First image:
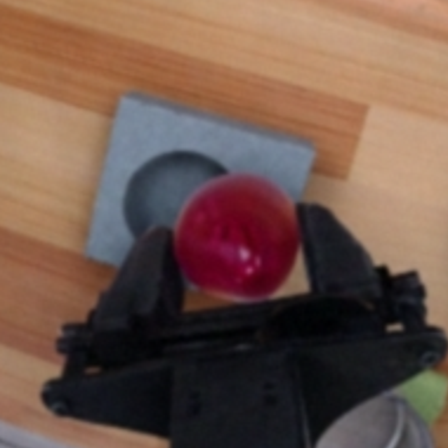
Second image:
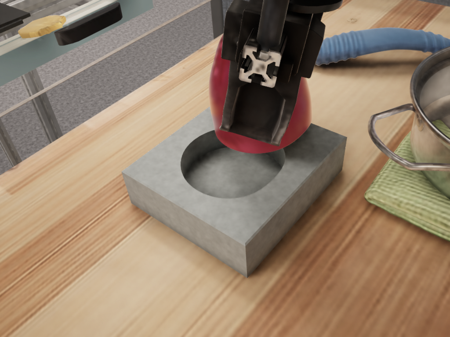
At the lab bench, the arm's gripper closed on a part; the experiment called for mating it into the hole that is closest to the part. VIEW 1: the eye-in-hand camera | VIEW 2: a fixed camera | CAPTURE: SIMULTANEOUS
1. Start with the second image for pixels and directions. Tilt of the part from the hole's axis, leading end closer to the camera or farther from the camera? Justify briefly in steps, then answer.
Leading end at (262,122)
10 mm back along its center line: (260,102)
If it were straight, that would be at (262,103)
The difference has a component of 0.7 px farther from the camera
At about 1.4 px/mm, that's 0.7 / 1.4 = 0.5 mm
Its rear end leans asin(0.5 / 10) = 3° that way, so its leading end points closer to the camera
Answer: closer
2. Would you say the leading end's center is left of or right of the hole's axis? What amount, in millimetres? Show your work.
Leading end at (262,122), hole at (232,159)
Gap along the axis ≈ 5.5 mm
Pushed straight in, it lands at (262,133)
Its miss has a component of 31.6 px right
Scale that way ≈ 2.38 px/mm
Offset = 31.6 / 2.38 = 13.3 mm
Answer: 13.3 mm right
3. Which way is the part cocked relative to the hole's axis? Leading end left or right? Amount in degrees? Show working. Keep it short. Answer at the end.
Leading end at (262,122)
10 mm back along its center line: (260,102)
If it were straight, that would be at (262,103)
The difference has a component of 2.1 px left
At about 2.45 px/mm, that's 2.1 / 2.45 = 0.9 mm
Its rear end leans asin(0.9 / 10) = 5° that way, so its leading end points right
Answer: 5° right
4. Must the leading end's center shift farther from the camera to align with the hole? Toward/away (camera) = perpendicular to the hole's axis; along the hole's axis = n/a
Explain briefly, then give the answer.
The second image: leading end at (262,122), hole at (232,159)
The first image: leading end at (238,230), hole at (182,209)
Let g be the gap along the axis, d the offset away from the second image's camera, and s the offset to the right in the second image
s ≈ 13.3 mm
In the second image it looks 14.6 mm out along the axis: 0.75 g + 0.66 d - 0.03 s = 14.6
In the first image it looks -0.5 mm out along the axis: 0.35 g - 0.67 d + 0.65 s = -0.5
Solving: g = 5.5 mm, d = 16.5 mm
Answer: no
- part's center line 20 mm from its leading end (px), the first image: (236,247)
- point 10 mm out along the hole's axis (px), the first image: (178,218)
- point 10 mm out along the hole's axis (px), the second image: (230,140)
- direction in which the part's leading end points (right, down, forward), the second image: [0.15, 0.76, 0.63]
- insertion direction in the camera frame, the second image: [0.07, 0.73, 0.68]
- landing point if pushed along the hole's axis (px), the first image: (239,225)
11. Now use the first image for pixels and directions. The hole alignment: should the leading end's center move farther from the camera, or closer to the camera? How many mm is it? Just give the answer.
0.5 mm closer
